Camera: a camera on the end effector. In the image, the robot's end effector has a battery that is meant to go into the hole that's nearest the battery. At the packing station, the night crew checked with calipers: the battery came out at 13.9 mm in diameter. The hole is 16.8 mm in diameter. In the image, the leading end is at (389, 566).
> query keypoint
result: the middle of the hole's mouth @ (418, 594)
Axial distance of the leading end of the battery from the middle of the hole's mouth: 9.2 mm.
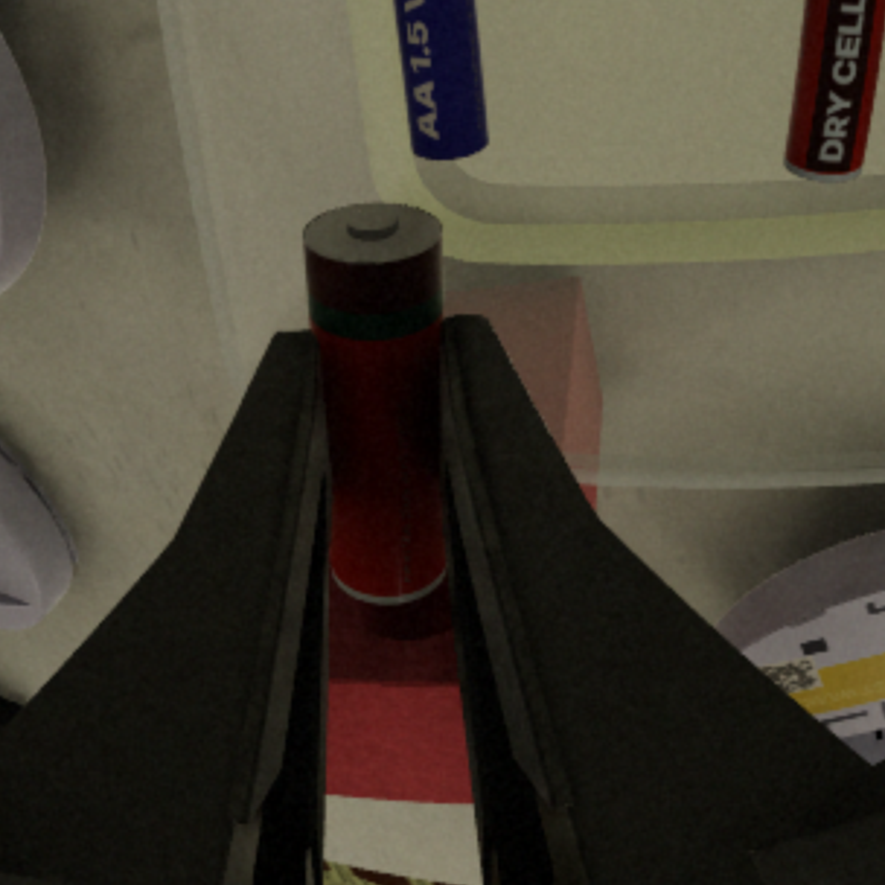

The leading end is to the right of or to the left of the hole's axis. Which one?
Left
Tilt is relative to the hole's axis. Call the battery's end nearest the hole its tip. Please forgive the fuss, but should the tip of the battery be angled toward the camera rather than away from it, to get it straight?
Yes
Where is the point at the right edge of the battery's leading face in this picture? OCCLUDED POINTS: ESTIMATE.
(445, 555)
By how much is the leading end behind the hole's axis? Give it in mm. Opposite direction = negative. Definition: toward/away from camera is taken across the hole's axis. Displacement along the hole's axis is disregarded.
-2
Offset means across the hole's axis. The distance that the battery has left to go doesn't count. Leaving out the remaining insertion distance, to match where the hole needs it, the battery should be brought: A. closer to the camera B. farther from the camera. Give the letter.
B
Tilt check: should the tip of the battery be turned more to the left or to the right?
right
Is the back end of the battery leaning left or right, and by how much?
Right, 10.5°
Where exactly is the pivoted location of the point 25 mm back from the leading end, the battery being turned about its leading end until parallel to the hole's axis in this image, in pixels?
(338, 418)
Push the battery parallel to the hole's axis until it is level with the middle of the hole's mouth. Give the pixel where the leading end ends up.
(405, 611)
